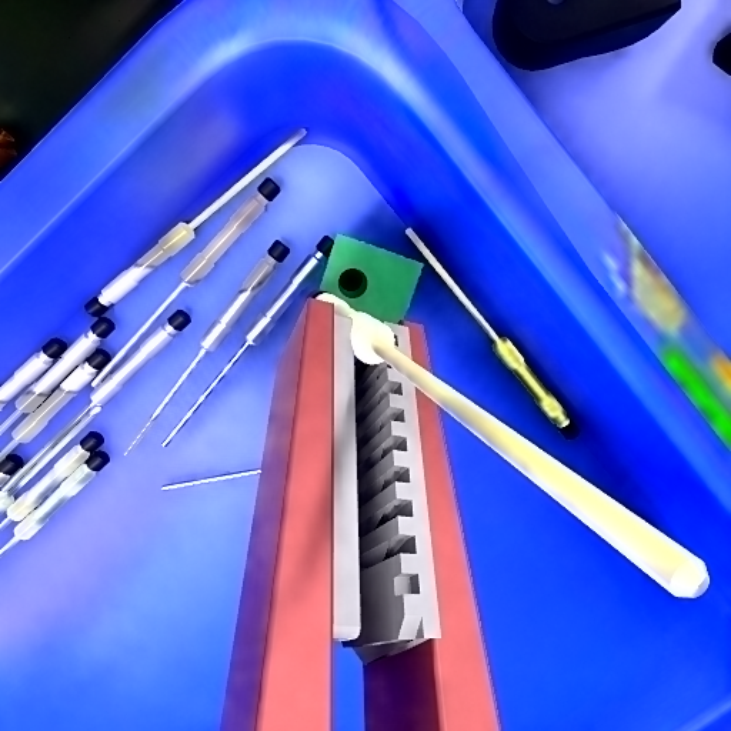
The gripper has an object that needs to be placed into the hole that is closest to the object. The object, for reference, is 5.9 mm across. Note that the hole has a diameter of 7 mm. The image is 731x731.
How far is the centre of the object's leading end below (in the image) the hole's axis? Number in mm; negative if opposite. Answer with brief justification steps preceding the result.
Leading end at (318, 302), hole at (352, 283)
Gap along the axis ≈ 8.6 mm
Pushed straight in, it lands at (320, 299)
Its miss has a component of 15.9 px toward the bottom of the picture
Scale that way ≈ 4.26 px/mm
Offset = 15.9 / 4.26 = 3.7 mm
Final answer: +3.7
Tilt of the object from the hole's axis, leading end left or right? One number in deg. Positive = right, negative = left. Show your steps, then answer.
Leading end at (318, 302)
50 mm back along its center line: (394, 358)
If it were straight, that would be at (296, 333)
The difference has a component of 98.3 px right
At about 8.43 px/mm, that's 98.3 / 8.43 = 11.7 mm
Its tail end leans asin(11.7 / 50) = 14° that way, so its leading end points left
Final answer: -14
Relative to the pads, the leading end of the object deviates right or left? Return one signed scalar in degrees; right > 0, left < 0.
+1
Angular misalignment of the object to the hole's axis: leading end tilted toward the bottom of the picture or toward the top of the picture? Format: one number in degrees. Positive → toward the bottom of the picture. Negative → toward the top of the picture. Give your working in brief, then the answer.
Leading end at (318, 302)
50 mm back along its center line: (394, 358)
If it were straight, that would be at (296, 333)
The difference has a component of 28.1 px toward the bottom of the picture
At about 8.31 px/mm, that's 28.1 / 8.31 = 3.4 mm
Its tail end leans asin(3.4 / 50) = 4° that way, so its leading end points toward the top of the picture
Final answer: -4
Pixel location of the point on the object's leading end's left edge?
(305, 302)
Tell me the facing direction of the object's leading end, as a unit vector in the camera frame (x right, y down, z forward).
[-0.28, -0.26, 0.92]
